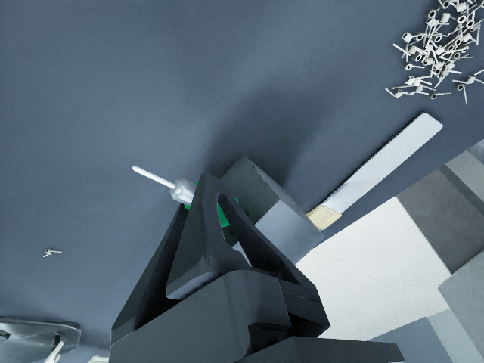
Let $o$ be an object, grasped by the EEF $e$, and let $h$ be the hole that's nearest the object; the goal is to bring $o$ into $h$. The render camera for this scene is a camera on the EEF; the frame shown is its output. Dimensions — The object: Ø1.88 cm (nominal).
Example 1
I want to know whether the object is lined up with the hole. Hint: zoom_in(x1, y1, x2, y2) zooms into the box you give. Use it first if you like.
zoom_in(110, 110, 300, 300)
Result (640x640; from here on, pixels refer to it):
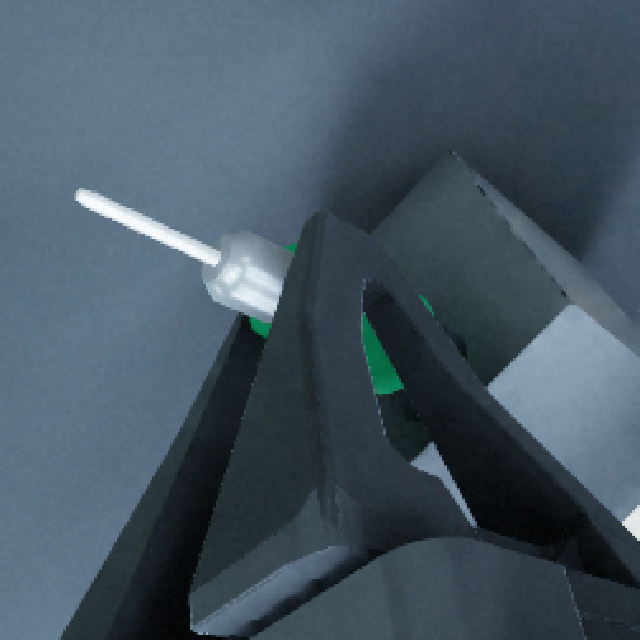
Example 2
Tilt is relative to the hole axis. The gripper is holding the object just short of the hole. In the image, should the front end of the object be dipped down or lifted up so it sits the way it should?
down
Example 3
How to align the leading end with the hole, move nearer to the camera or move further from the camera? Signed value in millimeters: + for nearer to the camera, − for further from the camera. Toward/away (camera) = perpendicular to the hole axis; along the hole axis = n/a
-2.1
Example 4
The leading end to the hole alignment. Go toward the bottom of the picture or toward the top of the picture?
Down
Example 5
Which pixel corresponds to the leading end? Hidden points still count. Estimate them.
[402, 345]
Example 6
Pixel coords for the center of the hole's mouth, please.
[426, 372]
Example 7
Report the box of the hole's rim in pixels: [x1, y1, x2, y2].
[387, 325, 466, 422]
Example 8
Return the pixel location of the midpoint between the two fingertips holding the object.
[312, 267]
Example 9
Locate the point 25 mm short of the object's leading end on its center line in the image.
[289, 292]
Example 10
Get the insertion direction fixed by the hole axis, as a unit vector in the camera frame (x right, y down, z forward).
[0.66, 0.52, 0.55]
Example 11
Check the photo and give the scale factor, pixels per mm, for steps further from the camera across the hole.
3.3
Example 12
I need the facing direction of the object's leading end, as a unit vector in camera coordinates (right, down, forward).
[0.71, 0.41, 0.58]
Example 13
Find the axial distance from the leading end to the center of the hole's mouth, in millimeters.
9.4
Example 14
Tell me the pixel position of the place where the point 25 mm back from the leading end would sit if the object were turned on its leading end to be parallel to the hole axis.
[297, 275]
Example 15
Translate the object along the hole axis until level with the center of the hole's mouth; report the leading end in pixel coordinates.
[436, 368]
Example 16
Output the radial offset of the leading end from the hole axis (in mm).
2.7
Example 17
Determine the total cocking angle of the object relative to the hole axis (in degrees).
7
